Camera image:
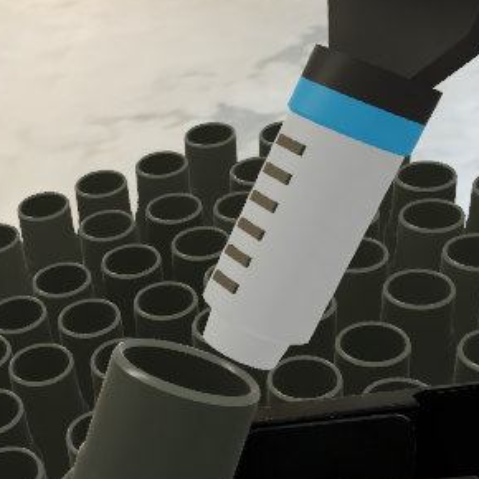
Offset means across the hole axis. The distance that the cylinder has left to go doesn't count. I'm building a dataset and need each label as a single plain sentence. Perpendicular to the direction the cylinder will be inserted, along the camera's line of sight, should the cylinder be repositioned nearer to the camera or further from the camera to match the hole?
It should be repositioned further from the camera.
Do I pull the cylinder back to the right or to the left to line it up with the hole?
left
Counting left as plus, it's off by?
-5.7 mm
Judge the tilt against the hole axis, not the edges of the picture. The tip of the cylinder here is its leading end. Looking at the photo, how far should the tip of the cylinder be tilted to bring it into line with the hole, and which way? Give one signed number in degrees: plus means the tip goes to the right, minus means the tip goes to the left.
7.5°
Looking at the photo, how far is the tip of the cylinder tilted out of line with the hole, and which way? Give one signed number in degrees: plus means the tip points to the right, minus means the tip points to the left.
-7.5°
